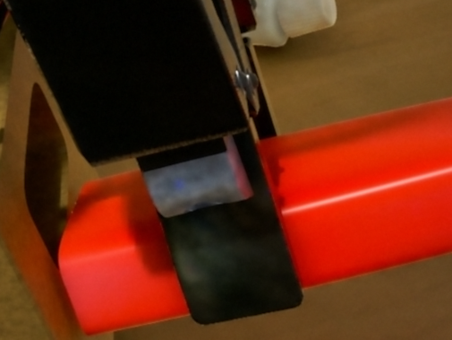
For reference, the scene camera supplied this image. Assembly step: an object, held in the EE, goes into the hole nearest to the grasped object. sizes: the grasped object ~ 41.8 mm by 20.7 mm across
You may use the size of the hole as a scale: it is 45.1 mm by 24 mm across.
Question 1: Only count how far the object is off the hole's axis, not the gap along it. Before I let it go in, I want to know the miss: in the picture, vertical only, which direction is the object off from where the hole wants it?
Down
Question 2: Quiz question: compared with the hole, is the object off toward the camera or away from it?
Away from it
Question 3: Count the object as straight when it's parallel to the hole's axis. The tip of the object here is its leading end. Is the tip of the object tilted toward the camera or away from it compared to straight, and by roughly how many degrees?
Away from the camera, 3°
